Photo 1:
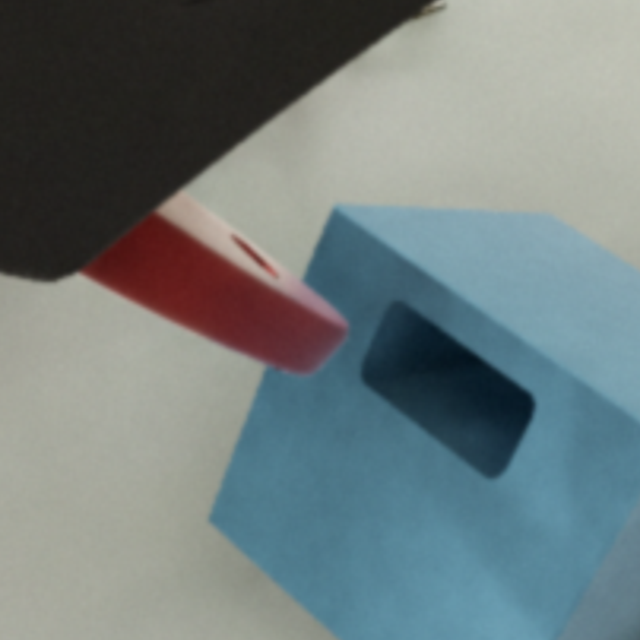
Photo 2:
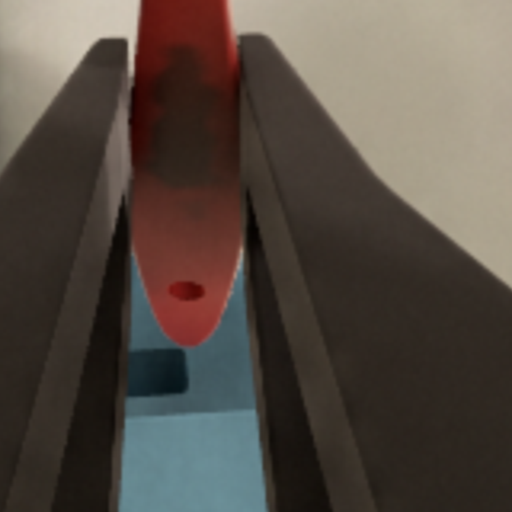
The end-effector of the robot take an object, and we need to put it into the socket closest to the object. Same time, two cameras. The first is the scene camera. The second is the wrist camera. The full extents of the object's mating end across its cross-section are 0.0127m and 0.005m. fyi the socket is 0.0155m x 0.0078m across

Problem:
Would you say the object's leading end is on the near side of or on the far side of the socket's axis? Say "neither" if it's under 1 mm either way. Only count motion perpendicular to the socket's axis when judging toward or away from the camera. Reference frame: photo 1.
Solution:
far side
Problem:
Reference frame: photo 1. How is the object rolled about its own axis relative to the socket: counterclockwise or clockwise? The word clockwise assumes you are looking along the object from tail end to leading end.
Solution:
clockwise
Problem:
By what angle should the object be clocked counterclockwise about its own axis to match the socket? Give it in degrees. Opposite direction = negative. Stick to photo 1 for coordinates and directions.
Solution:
7.2
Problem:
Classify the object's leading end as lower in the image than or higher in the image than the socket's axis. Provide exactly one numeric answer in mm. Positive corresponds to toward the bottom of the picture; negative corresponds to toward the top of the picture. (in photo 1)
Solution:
-5
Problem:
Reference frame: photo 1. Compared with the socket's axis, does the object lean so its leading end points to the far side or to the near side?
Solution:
far side
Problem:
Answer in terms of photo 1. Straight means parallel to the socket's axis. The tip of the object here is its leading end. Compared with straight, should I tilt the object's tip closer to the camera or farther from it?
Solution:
Closer to the camera.
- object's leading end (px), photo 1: x=324, y=343
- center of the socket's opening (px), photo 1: x=443, y=388
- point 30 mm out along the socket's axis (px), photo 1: x=152, y=444
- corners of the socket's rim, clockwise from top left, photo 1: x=392, y=294, x=541, y=401, x=497, y=486, x=355, y=377
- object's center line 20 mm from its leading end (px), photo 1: x=184, y=256
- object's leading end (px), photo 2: x=188, y=329
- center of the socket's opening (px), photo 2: x=125, y=373
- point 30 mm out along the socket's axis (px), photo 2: x=114, y=164
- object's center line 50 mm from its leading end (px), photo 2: x=184, y=79
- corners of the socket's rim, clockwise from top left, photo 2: x=64, y=354, x=185, y=347, x=189, y=393, x=61, y=402
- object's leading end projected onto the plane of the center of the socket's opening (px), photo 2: x=189, y=367
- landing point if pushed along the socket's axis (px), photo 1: x=370, y=337
